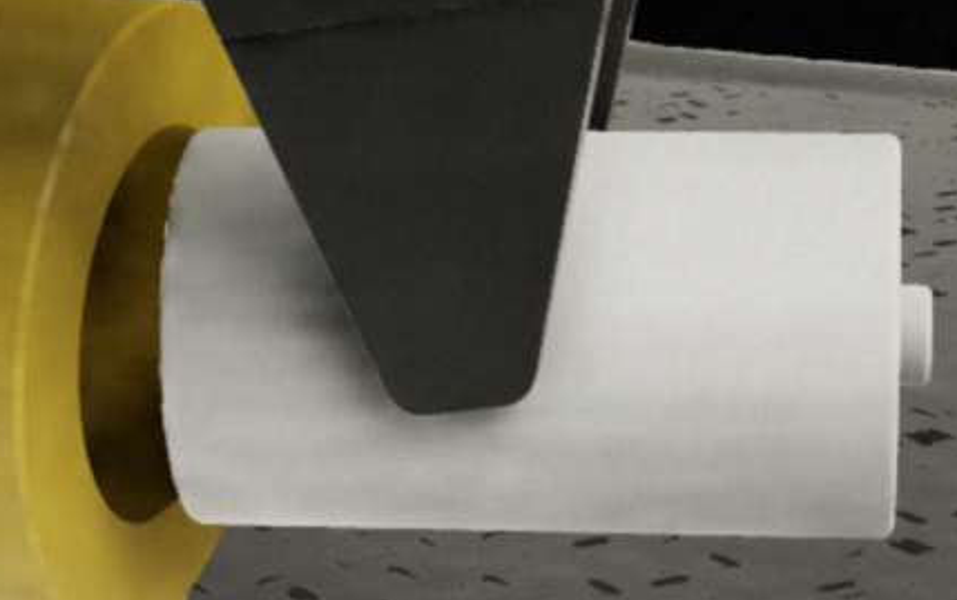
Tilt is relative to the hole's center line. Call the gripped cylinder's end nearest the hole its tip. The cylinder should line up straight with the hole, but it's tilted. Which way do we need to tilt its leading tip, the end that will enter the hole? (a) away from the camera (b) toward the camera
a
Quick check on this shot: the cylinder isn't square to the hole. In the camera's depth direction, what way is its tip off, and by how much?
Toward the camera, 10°
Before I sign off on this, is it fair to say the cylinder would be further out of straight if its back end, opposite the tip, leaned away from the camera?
Yes
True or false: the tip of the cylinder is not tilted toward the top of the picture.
True
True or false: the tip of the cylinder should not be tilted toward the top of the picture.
False
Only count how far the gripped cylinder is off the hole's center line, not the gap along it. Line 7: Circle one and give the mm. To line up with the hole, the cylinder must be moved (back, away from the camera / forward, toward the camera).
Back, away from the camera, 2.9 mm
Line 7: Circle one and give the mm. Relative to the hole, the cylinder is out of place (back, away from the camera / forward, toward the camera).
Forward, toward the camera, 2.9 mm
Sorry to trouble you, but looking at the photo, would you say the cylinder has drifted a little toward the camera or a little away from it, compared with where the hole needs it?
toward
